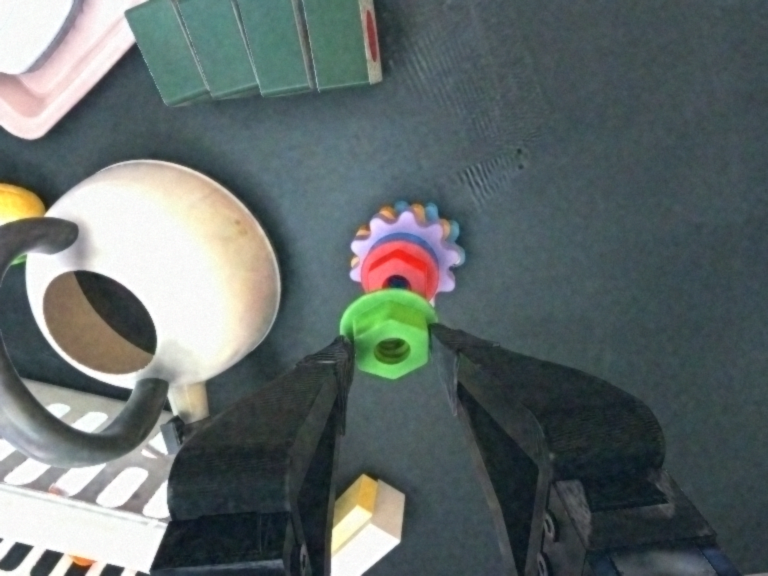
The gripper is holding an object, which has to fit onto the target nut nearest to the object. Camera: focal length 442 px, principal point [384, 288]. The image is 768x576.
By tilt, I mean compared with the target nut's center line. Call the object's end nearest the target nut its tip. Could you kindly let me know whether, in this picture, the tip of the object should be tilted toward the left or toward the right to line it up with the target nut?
The tip should be tilted toward the right.
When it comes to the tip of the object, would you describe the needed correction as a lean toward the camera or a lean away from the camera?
Away
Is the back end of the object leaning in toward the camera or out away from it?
away
